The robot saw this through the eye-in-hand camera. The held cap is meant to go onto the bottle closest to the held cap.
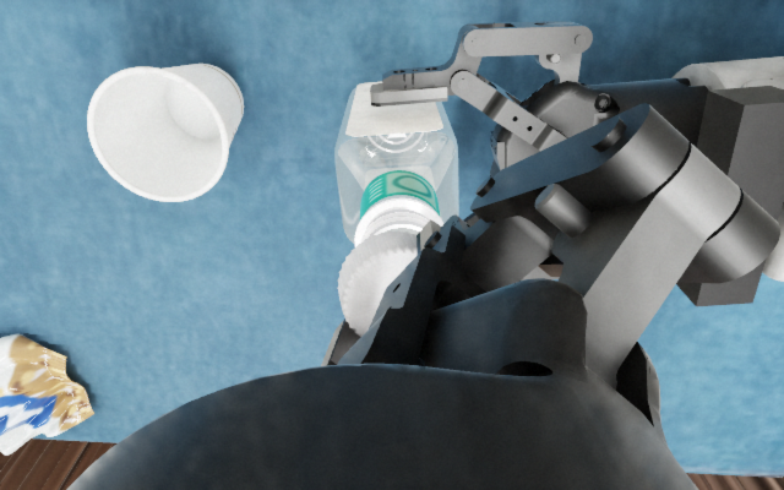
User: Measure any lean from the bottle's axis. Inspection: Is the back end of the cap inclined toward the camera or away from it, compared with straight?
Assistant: The back end is inclined 3.4° toward the camera.

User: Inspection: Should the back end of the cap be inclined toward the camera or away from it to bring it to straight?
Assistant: The back end should be inclined 3.4° away from the camera.

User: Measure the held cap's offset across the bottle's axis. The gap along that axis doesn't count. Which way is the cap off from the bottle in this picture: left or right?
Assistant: left

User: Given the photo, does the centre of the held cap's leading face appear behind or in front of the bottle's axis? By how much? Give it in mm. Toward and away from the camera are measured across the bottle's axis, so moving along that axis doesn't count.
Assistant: in front, 5 mm

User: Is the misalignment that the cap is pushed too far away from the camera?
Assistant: No
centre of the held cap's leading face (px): [391, 280]
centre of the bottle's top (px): [401, 260]
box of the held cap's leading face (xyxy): [337, 229, 444, 326]
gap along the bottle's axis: 22 mm
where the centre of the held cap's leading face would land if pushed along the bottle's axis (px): [391, 249]
